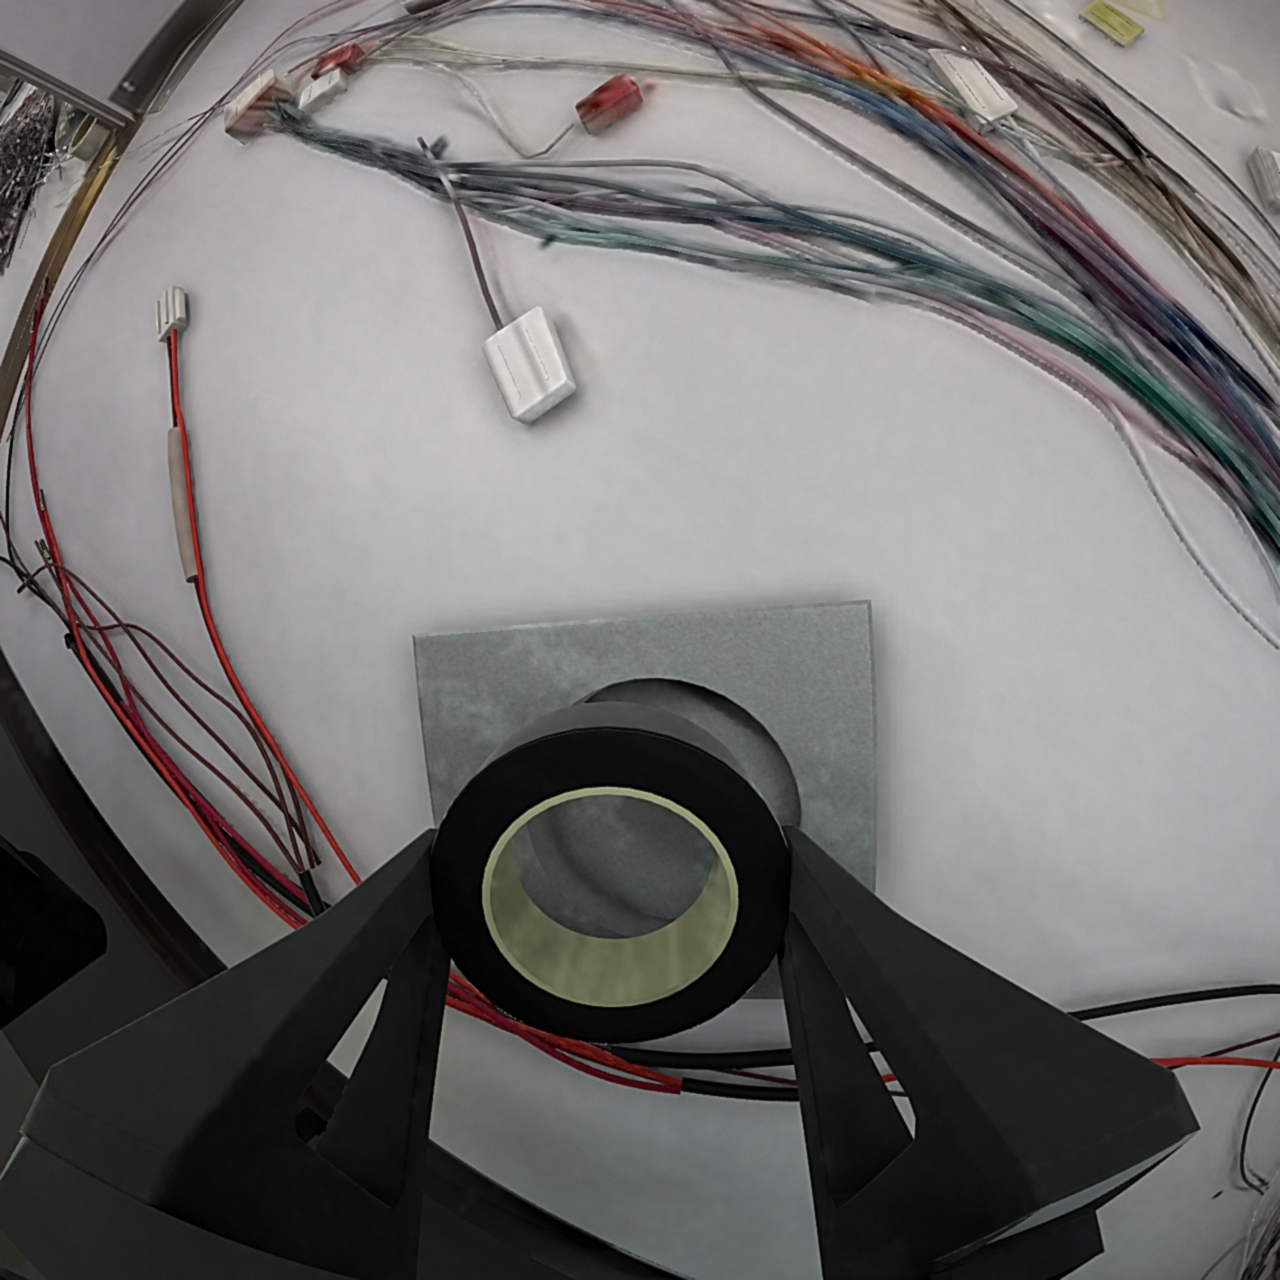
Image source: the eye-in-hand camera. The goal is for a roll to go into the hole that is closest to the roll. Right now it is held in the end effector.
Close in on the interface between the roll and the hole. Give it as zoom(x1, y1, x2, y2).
zoom(330, 590, 870, 1130)
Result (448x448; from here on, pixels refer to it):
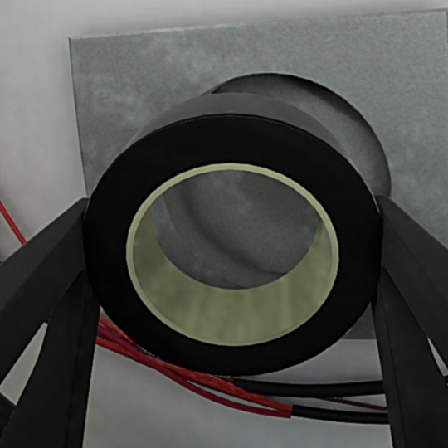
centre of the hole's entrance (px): (271, 190)
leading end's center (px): (234, 218)
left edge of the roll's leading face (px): (107, 215)
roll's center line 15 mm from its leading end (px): (232, 249)
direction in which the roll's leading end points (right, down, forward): [-0.02, -0.08, 1.00]
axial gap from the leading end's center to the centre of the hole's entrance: 20.7 mm
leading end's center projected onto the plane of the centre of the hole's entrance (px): (257, 189)
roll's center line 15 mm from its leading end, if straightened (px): (212, 246)
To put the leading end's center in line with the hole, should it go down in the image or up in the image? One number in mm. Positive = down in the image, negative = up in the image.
0.2
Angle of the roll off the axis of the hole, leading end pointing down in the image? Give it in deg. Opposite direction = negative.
-1.3
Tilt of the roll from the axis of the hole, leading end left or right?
left
